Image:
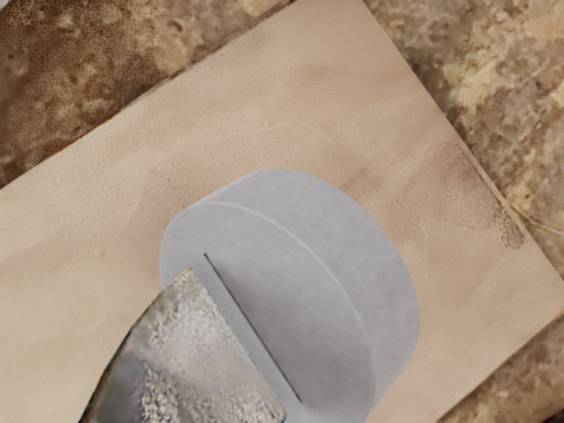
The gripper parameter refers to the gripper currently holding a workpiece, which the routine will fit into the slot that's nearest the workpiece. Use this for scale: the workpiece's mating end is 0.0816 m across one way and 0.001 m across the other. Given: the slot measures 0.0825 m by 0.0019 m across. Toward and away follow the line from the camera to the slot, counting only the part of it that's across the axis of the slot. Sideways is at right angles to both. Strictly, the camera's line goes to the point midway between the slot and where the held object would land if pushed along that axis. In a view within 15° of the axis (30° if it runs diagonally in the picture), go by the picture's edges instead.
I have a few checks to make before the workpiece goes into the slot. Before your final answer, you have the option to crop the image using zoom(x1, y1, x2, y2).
zoom(40, 133, 330, 423)
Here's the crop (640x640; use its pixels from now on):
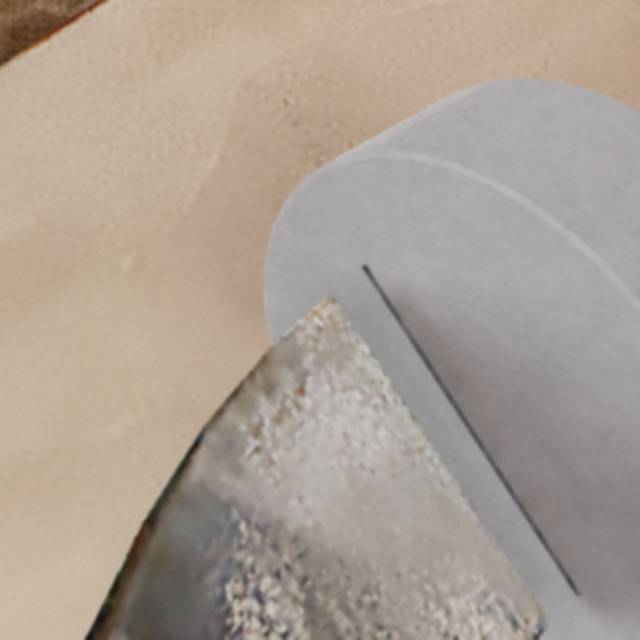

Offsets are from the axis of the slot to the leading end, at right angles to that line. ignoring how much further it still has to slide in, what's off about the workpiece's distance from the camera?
it's too far

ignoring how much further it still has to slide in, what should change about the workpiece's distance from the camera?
make it closer
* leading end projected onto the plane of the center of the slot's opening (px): [468, 437]
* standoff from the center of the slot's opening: 9 mm
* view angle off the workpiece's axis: 43 degrees
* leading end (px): [441, 460]
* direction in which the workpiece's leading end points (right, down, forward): [0.42, -0.30, 0.85]

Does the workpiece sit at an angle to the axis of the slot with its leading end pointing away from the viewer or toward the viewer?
away
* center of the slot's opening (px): [471, 430]
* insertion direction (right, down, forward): [0.60, -0.40, 0.69]
